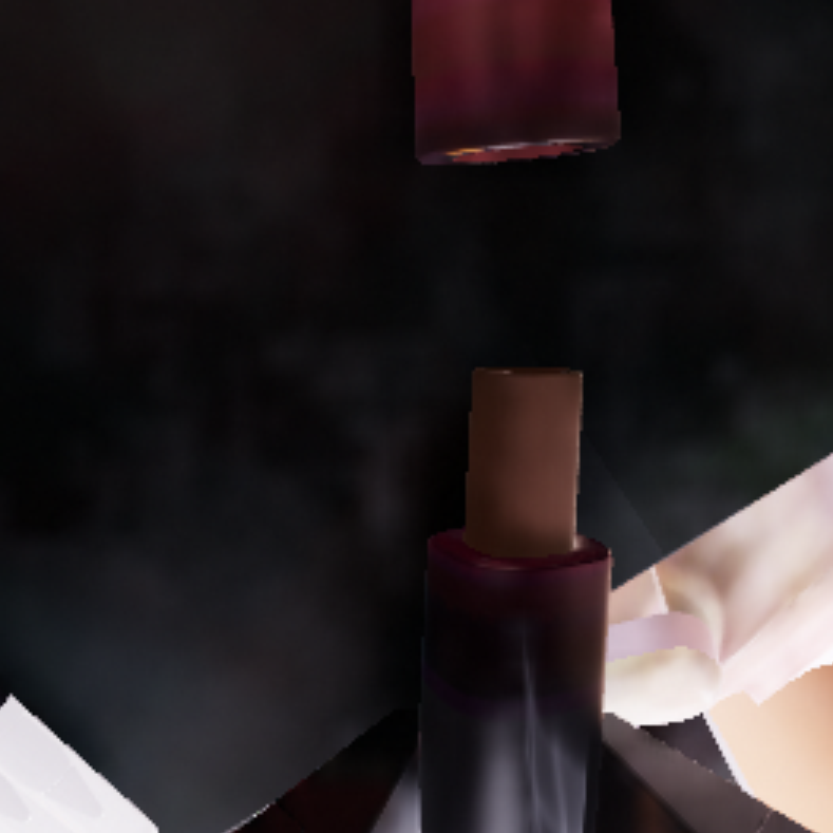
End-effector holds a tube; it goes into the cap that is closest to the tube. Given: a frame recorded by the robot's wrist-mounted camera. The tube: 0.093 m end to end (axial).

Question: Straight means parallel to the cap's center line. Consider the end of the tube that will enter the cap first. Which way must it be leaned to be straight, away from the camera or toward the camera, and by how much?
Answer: Toward the camera, 4.6°

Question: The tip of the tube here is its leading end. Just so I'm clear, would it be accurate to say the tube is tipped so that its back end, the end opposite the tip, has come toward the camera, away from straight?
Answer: Yes

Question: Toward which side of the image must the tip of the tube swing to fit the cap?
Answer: Left

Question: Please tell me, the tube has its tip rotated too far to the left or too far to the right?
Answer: Too far to the right.
